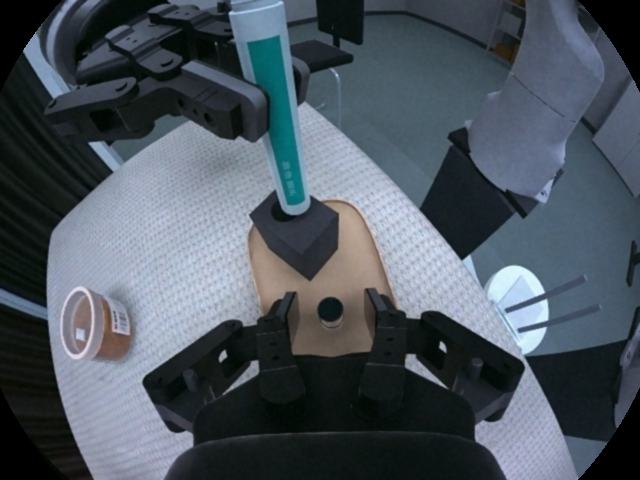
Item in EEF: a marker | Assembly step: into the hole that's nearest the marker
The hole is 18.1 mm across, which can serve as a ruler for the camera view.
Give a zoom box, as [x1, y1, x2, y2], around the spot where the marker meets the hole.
[240, 130, 400, 290]
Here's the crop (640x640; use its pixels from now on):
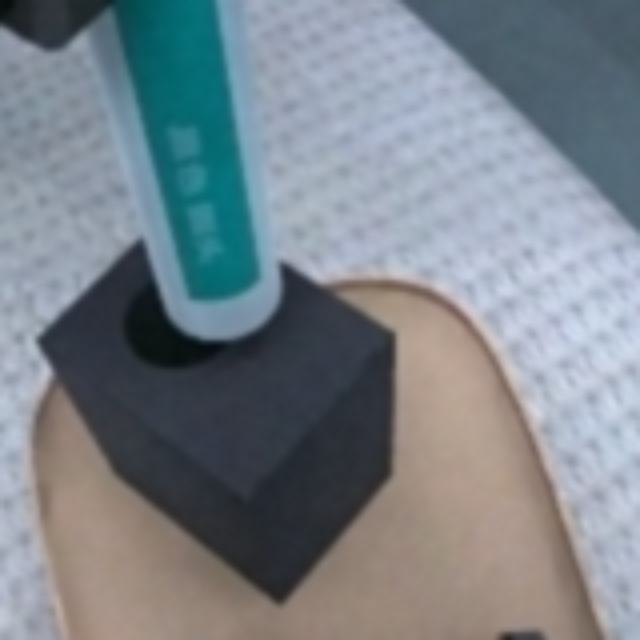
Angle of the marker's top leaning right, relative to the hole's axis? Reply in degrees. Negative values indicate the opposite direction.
1
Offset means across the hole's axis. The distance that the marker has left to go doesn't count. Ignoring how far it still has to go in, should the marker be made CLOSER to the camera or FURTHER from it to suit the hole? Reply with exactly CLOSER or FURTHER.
FURTHER
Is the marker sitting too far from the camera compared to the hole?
No
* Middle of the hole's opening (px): (180, 318)
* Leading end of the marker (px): (222, 292)
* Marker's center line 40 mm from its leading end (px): (177, 85)
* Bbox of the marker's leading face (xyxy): [164, 245, 281, 342]
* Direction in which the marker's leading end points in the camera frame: [0.04, 0.44, 0.90]
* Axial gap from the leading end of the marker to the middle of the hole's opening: 12.3 mm
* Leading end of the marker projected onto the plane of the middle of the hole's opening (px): (234, 337)
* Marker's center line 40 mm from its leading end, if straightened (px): (171, 86)
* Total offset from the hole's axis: 9.5 mm
